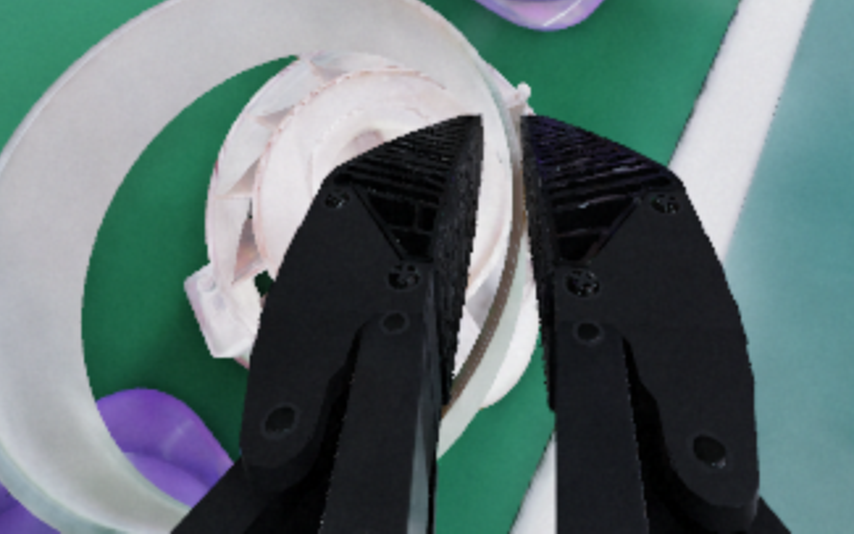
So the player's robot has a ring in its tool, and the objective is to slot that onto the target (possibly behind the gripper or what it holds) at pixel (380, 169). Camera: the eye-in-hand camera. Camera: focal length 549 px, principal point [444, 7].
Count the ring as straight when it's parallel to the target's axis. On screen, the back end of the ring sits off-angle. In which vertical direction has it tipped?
Up
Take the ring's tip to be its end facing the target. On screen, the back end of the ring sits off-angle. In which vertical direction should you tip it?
Down
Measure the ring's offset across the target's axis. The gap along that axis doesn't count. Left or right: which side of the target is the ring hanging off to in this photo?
left
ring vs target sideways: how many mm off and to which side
19 mm, left
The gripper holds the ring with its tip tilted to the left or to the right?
The tip is tilted to the right.
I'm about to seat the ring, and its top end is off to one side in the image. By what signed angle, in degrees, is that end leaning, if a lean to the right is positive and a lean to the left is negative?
-3.8°
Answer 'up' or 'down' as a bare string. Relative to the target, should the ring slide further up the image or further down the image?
up
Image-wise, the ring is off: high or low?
Low
